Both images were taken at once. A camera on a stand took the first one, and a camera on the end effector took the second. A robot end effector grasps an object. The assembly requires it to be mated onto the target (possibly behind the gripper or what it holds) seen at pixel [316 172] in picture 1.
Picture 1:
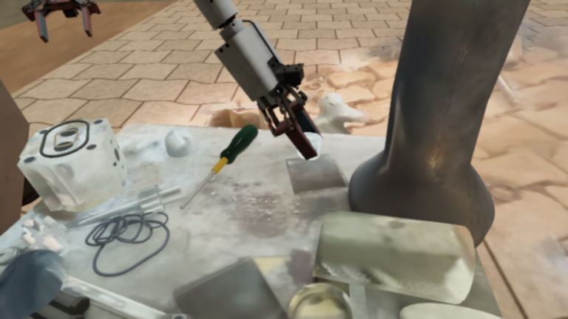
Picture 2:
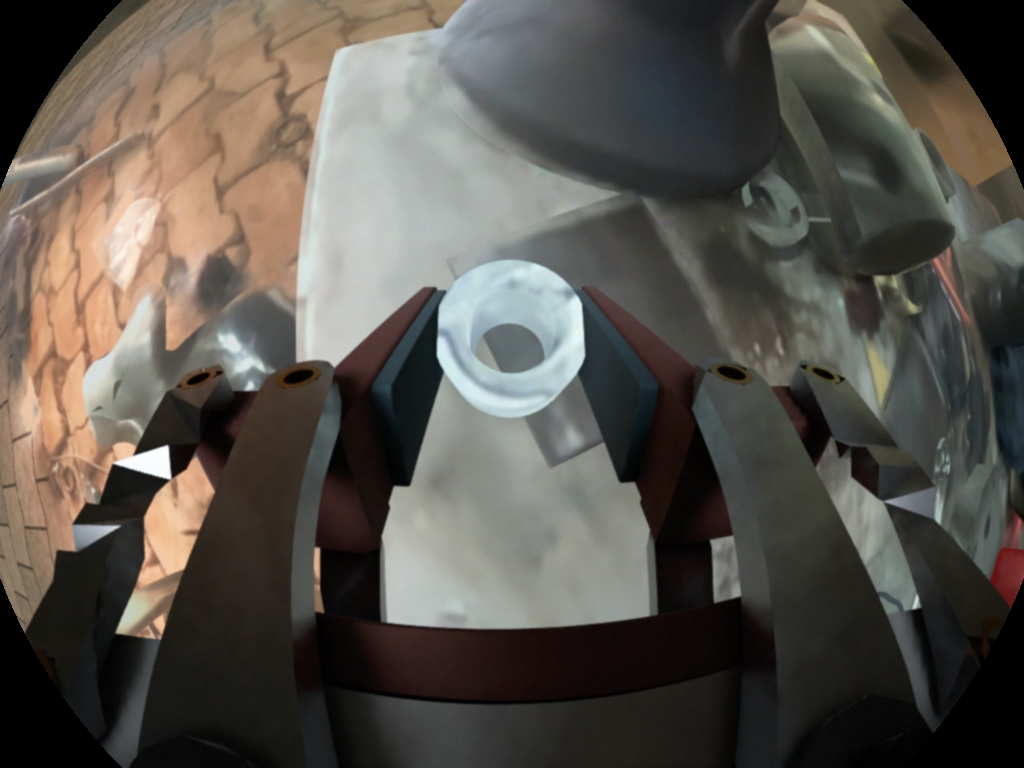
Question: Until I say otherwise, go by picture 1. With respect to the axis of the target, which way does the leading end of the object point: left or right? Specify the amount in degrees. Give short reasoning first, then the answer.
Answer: Leading end at (309, 152)
20 mm back along its center line: (310, 142)
If it were straight, that would be at (309, 142)
The difference has a component of 0.8 px right
At about 0.64 px/mm, that's 0.8 / 0.64 = 1.2 mm
Its top leans asin(1.2 / 20) = 3° that way, so its leading end points left
=> 3° left
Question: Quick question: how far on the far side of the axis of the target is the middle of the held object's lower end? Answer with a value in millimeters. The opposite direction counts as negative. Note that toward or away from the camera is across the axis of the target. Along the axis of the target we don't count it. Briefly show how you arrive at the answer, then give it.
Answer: Picture 1: leading end at (309, 152), target at (316, 172)
Picture 2: leading end at (509, 356), target at (603, 310)
Let g be the gap along the axis, d the offset away from picture 1's camera, and s the offset to the right in picture 1
s ≈ -11.9 mm
In picture 1 it looks 31.0 mm out along the axis: 0.76 g + 0.65 d + 0.01 s = 31.0
In picture 2 it looks -29.7 mm out along the axis: 0.4 g - 0.74 d + 0.54 s = -29.7
Solving: g = 9.6 mm, d = 36.6 mm
=> 36.6
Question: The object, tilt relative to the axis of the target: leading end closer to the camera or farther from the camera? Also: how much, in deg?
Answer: 0°
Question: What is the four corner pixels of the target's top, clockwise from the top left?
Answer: (284, 158), (334, 152), (351, 187), (294, 195)
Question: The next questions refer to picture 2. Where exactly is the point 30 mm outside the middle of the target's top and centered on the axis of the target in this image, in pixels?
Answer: (630, 280)
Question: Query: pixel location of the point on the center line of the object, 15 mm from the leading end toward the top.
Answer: (510, 343)
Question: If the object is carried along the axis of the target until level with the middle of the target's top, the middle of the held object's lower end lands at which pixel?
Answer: (508, 361)
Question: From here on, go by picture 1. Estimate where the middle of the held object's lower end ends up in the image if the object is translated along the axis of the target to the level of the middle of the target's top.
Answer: (308, 157)
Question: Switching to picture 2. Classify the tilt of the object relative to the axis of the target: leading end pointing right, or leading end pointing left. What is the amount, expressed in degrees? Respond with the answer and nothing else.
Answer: 1° right
